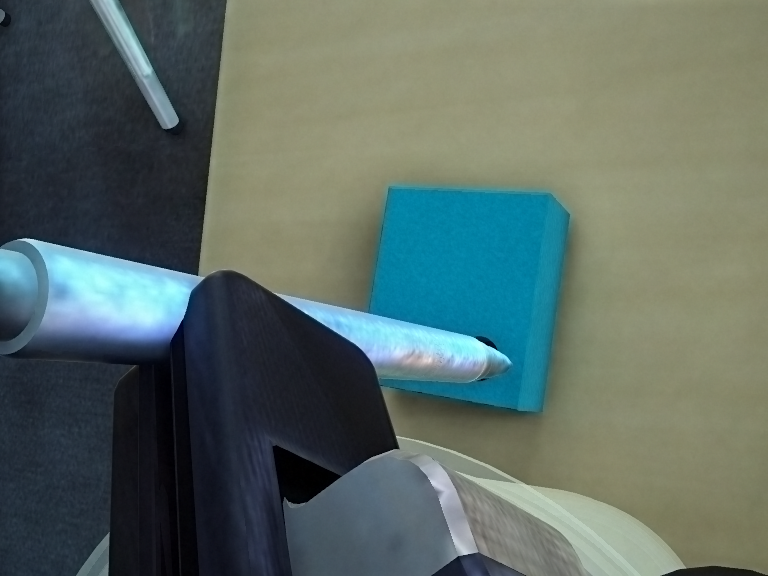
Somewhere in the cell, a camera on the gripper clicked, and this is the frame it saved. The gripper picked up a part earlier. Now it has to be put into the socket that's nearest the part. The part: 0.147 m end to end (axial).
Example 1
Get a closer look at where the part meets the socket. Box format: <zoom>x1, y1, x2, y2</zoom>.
<zoom>430, 300, 650, 520</zoom>
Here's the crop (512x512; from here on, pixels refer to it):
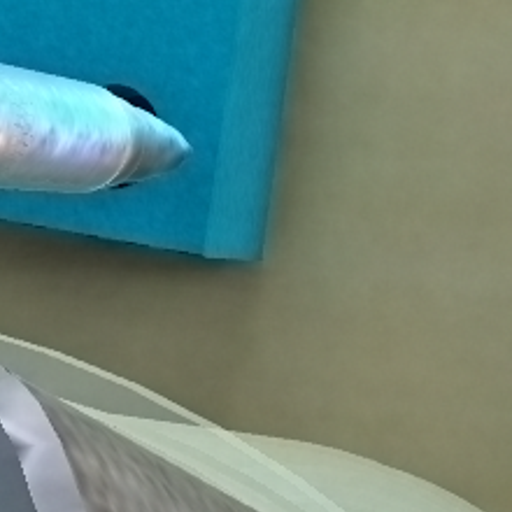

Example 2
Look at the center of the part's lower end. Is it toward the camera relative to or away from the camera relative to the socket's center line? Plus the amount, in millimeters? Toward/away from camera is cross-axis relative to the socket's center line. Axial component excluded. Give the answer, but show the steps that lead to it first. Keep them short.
Leading end at (188, 153), socket at (110, 136)
Gap along the axis ≈ 1.3 mm
Pushed straight in, it lands at (192, 153)
Its miss has a component of 83.4 px toward the camera
Scale that way ≈ 9.67 px/mm
Offset = 83.4 / 9.67 = 8.6 mm
=> 8.6 mm toward

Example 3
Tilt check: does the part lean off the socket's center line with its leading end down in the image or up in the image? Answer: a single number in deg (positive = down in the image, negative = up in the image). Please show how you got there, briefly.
Leading end at (188, 153)
30 mm back along its center line: (84, 134)
If it were straight, that would be at (81, 128)
The difference has a component of 5.6 px down in the image
At about 12.14 px/mm, that's 5.6 / 12.14 = 0.5 mm
Its rear end leans asin(0.5 / 30) = 1° that way, so its leading end points up in the image
=> -1

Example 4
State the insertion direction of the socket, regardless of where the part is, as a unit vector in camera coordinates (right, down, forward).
[0.44, 0.16, 0.88]

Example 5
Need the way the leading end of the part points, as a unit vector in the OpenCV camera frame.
[0.43, 0.14, 0.89]

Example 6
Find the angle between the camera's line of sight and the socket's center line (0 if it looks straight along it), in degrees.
20

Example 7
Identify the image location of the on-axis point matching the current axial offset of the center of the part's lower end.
(106, 135)

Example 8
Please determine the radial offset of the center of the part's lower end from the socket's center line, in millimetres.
8.6
